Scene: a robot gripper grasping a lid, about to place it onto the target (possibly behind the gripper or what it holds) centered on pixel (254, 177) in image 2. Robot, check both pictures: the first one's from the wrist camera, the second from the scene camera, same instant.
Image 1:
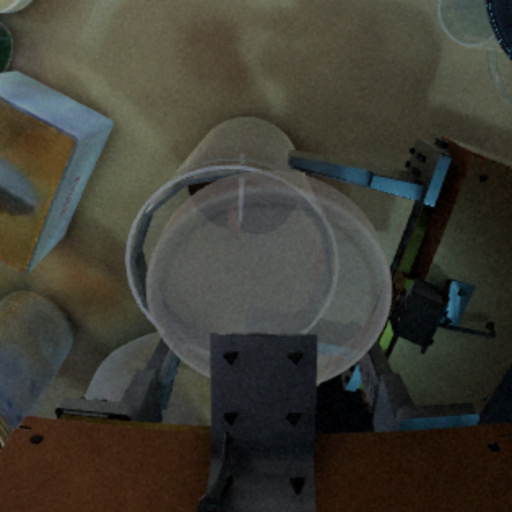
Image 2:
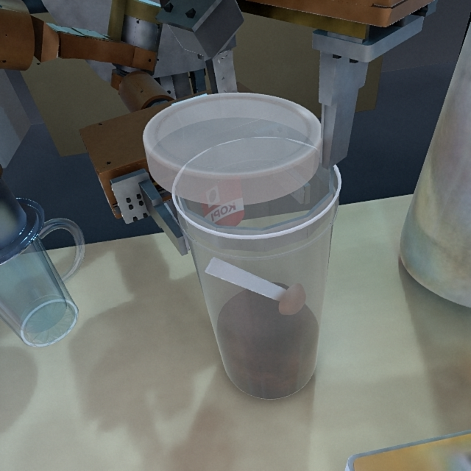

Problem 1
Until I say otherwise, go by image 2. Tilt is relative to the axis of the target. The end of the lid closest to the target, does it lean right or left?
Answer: It leans left.
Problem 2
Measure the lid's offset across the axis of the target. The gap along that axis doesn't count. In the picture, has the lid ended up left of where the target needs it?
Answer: Yes
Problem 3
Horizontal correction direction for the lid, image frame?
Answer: right
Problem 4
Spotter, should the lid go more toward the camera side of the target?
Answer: Yes
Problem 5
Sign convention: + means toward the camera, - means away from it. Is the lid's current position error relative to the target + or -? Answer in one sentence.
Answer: The error is -.
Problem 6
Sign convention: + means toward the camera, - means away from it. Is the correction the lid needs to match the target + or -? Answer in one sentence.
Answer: The correction is +.
